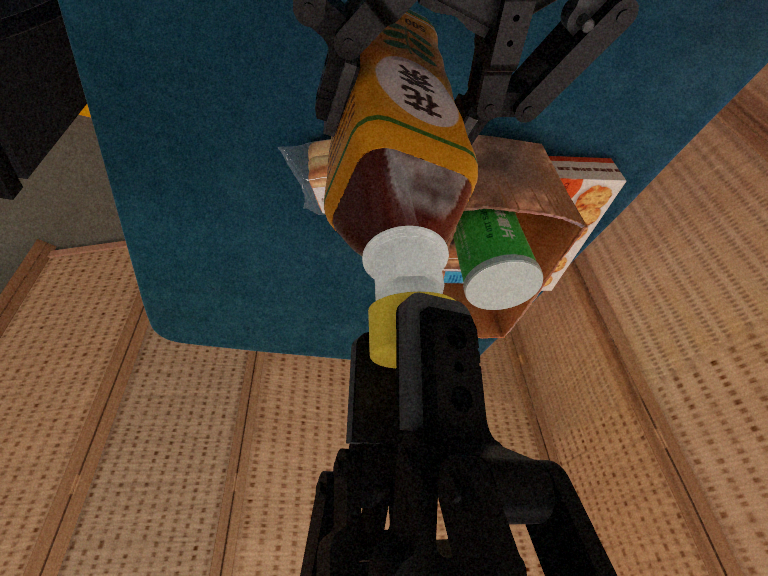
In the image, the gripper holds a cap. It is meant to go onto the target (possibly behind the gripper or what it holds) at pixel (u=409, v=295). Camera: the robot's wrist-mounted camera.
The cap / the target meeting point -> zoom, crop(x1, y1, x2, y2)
crop(360, 250, 490, 380)
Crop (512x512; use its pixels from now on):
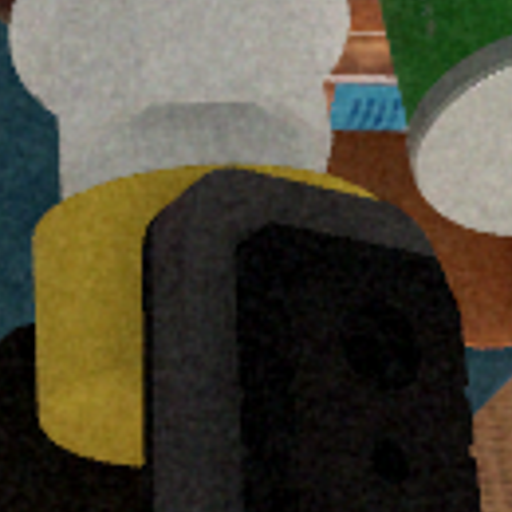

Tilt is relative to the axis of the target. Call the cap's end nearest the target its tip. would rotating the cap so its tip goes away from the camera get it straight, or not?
yes

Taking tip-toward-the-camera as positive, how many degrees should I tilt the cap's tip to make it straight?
-13 degrees
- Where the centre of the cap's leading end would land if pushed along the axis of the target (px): [202, 176]
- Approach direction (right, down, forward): [-0.05, -0.79, 0.61]
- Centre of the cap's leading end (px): [209, 234]
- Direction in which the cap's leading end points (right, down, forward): [-0.03, -0.91, 0.42]
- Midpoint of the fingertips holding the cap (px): [178, 360]
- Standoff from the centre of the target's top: 6 mm
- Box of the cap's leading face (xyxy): [32, 162, 387, 293]
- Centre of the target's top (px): [194, 177]

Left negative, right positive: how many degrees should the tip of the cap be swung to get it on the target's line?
-3°
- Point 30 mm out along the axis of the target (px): [229, 482]
